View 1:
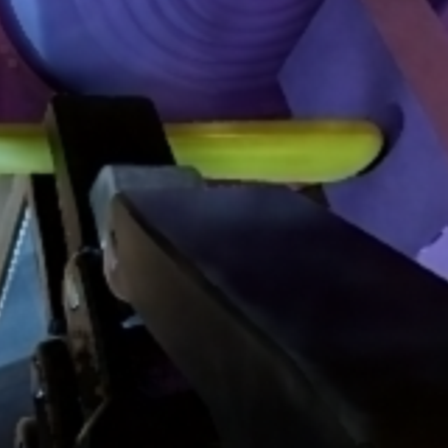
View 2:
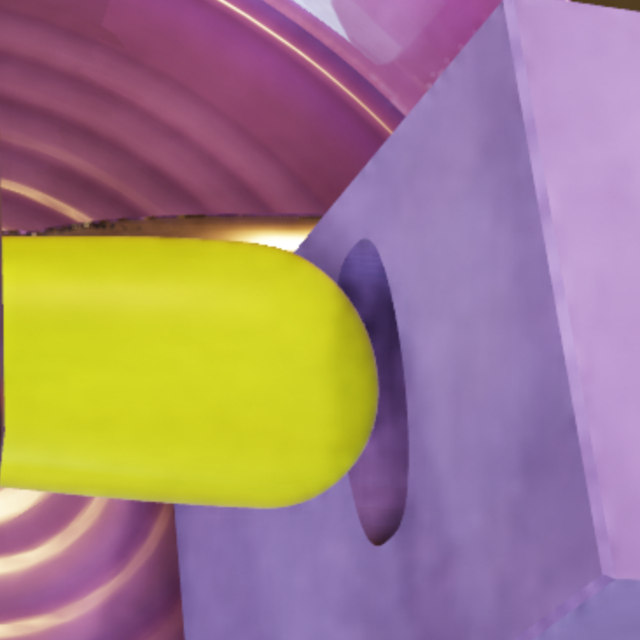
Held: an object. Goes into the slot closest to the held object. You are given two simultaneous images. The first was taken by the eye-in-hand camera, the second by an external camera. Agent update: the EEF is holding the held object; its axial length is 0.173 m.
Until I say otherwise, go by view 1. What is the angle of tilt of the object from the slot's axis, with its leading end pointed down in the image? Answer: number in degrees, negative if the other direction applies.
1
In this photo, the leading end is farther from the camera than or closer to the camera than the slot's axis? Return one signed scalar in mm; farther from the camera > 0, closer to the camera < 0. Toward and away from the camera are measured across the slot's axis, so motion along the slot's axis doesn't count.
-2
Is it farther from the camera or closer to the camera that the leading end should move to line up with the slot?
farther
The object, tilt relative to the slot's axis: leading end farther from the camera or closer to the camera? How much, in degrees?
1° closer
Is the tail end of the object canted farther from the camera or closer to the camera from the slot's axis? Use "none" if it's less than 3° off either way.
none
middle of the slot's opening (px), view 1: (374, 139)
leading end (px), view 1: (374, 151)
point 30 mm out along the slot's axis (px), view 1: (280, 138)
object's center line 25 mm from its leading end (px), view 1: (295, 150)
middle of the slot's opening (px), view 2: (370, 388)
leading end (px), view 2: (374, 377)
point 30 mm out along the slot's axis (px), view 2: (31, 365)
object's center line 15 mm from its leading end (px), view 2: (205, 368)
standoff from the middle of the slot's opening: 1 mm
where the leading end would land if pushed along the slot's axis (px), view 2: (388, 378)
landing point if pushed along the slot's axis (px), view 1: (378, 151)
